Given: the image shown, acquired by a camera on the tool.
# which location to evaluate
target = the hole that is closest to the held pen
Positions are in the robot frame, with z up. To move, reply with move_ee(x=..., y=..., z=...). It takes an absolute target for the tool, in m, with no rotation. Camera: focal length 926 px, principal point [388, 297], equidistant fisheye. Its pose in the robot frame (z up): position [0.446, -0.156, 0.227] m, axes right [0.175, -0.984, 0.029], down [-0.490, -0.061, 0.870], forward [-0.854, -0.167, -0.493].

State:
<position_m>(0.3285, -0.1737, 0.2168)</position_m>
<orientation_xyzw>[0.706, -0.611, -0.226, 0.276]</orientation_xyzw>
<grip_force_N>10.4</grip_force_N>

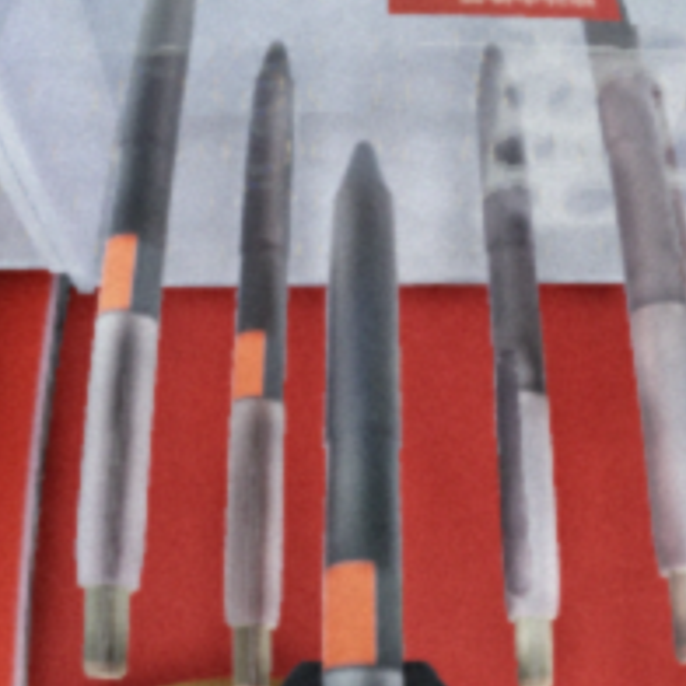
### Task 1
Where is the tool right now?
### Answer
(0.3285, -0.1737, 0.2168)
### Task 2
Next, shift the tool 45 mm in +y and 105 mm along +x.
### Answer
move_ee(x=0.4335, y=-0.1287, z=0.2168)
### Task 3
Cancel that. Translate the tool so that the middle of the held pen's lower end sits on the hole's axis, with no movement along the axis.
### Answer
move_ee(x=0.3316, y=-0.1702, z=0.2168)
